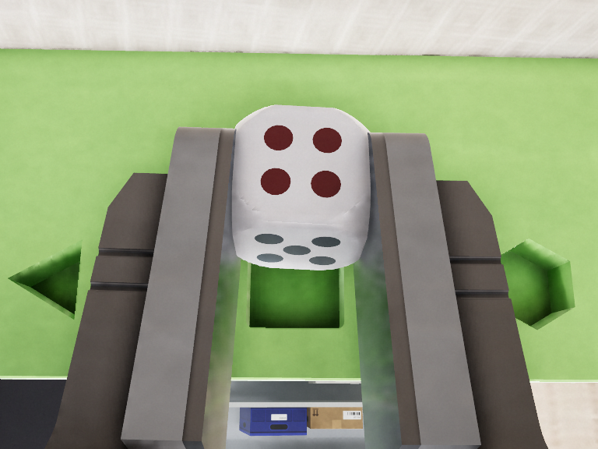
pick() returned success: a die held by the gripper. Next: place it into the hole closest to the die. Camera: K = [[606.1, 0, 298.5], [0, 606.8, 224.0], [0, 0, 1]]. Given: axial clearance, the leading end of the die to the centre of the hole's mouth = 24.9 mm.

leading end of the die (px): x=297, y=217
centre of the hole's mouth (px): x=295, y=281
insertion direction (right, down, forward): [-0.02, 0.26, 0.97]
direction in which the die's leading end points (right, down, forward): [-0.03, 0.38, 0.92]
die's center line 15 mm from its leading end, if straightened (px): x=300, y=183
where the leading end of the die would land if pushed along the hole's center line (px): x=295, y=254
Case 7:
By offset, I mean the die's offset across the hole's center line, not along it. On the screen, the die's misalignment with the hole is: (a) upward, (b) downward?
(a) upward
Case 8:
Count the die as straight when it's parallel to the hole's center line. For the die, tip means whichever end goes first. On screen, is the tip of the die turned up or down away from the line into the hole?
down
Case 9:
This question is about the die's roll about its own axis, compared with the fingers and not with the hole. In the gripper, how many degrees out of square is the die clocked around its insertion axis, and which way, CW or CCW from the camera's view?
2° CW
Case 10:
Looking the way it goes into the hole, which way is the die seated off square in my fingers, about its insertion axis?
Clockwise
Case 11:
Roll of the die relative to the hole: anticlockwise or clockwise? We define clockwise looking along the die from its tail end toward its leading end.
clockwise
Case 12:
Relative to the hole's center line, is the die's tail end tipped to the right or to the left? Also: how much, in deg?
0 degrees
